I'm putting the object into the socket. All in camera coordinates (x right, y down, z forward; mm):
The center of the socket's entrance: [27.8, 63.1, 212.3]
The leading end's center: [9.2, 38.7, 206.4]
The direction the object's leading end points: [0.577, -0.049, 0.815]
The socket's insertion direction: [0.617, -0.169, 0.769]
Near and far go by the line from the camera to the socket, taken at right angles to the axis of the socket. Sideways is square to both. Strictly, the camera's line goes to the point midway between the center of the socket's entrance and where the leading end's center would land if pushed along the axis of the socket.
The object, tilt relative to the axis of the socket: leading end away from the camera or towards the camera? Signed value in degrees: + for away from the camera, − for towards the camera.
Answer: +7
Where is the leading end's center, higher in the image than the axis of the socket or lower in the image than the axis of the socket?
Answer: higher
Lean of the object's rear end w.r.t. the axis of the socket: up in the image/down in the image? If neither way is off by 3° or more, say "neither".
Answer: up
